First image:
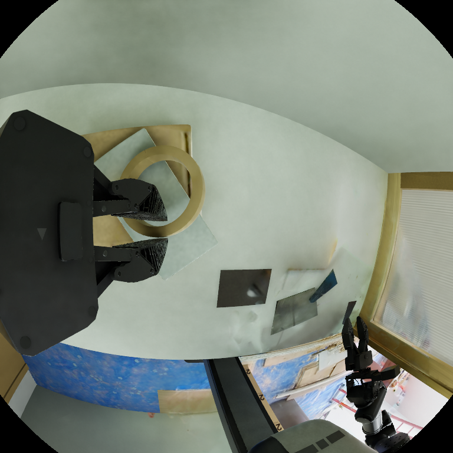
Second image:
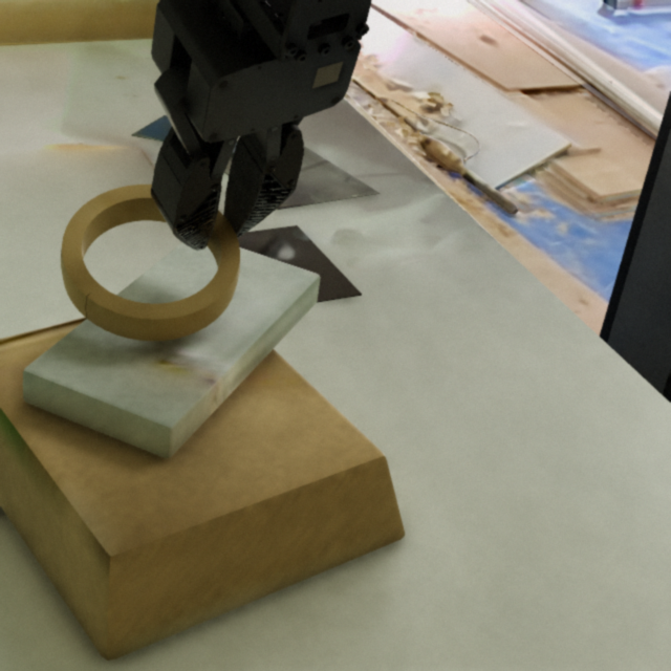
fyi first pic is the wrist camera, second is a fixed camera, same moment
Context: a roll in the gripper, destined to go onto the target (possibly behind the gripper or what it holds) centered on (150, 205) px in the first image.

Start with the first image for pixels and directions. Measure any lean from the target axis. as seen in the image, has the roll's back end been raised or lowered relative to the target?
it's been raised.

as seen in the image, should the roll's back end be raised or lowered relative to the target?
it should be lowered.

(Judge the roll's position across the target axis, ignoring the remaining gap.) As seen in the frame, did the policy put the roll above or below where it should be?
Above

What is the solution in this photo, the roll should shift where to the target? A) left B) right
A

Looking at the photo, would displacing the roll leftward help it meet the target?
Yes

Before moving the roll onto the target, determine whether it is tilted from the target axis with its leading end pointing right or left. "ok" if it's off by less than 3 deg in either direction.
Right

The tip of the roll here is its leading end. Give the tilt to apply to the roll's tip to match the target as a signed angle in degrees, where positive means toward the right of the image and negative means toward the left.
-17°
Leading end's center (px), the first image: [162, 192]
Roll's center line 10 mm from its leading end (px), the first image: [159, 191]
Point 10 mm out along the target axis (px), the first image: [149, 205]
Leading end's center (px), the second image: [150, 272]
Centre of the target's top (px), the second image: [184, 317]
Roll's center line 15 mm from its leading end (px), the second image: [151, 254]
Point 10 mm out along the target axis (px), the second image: [185, 302]
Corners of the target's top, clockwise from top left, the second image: [21, 368], [194, 230], [321, 273], [171, 427]
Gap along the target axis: 23.1 mm
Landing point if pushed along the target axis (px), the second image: [149, 306]
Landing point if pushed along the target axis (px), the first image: [164, 193]

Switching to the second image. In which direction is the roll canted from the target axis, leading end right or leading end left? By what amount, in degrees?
1 deg left

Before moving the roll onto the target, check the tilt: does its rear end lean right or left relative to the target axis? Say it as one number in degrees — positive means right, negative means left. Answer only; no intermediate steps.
1
